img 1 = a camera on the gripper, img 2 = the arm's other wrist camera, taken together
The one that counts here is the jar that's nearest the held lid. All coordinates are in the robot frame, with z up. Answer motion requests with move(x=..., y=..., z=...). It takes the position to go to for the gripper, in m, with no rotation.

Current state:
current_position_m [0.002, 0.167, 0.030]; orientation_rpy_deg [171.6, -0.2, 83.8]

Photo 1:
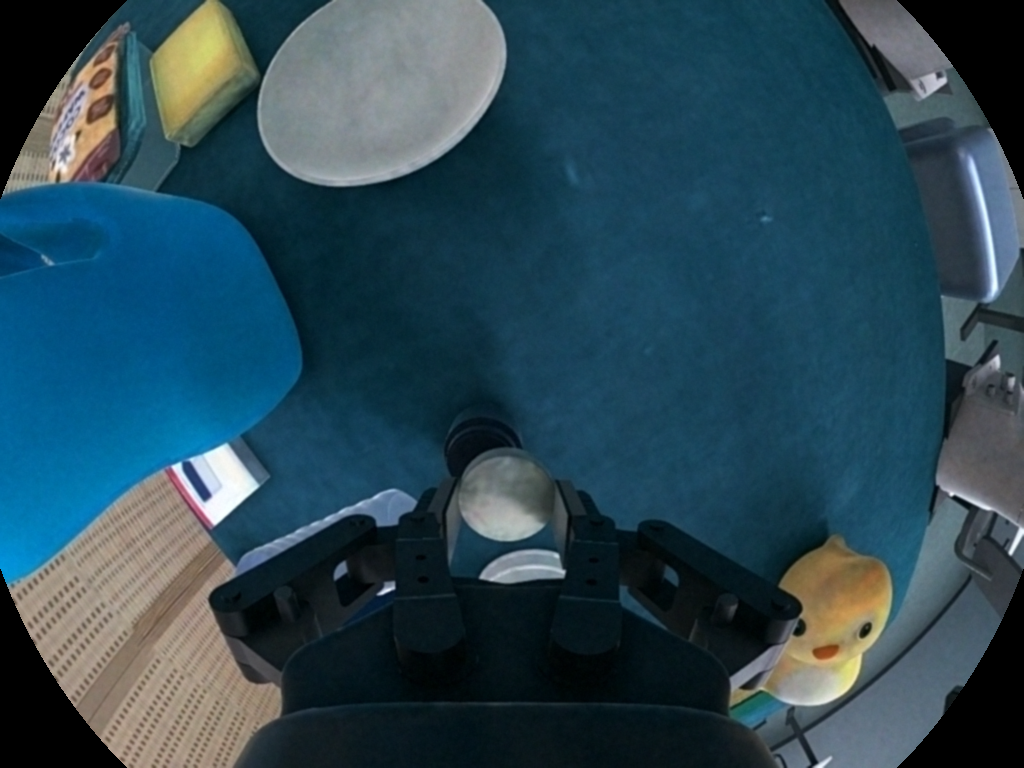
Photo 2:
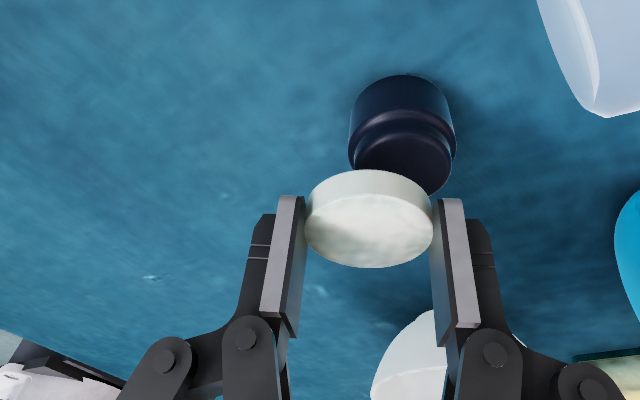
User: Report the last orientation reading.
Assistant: [171.6, -0.2, 83.8]

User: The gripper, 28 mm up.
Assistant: move(x=0.002, y=0.167, z=0.058)
